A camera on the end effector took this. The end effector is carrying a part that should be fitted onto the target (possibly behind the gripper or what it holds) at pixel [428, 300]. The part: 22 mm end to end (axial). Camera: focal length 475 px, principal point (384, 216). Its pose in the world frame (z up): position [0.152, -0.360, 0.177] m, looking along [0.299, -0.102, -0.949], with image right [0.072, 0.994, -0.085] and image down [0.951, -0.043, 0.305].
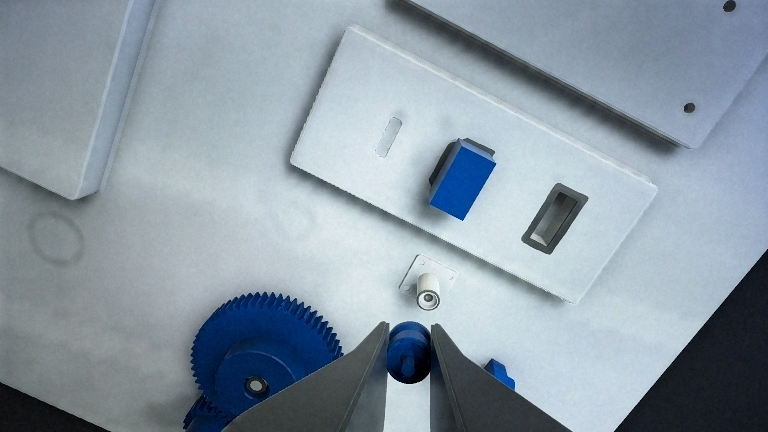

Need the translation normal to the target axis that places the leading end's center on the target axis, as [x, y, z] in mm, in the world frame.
[-2.2, 5.9, 0.0]
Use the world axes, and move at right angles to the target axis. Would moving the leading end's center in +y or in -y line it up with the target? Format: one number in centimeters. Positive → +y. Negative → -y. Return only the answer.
0.59
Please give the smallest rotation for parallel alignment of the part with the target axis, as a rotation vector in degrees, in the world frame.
[1, 14, 0]
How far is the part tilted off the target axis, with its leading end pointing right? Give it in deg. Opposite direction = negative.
0
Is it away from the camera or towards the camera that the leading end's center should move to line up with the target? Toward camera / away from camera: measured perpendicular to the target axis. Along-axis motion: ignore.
towards
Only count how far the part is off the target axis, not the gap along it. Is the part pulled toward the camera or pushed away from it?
pushed
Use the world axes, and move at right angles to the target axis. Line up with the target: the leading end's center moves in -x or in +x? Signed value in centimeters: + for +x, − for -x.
-0.22
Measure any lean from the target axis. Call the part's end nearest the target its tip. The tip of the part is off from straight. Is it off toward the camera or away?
away
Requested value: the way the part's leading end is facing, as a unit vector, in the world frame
[0.25, -0.02, -0.97]
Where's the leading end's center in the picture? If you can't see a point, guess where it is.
(410, 343)
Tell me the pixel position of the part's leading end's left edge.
(386, 342)
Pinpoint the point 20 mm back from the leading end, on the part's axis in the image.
(408, 367)
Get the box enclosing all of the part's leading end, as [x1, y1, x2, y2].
[386, 320, 433, 366]
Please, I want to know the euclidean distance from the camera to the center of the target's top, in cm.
17.3 cm
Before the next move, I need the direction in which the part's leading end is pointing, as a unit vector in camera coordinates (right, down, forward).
[0.08, -0.06, 0.99]
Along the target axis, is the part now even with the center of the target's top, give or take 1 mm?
no
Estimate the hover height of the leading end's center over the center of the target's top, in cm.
2.39 cm
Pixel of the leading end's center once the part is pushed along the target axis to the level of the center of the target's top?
(412, 306)
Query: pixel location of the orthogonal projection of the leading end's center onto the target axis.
(428, 337)
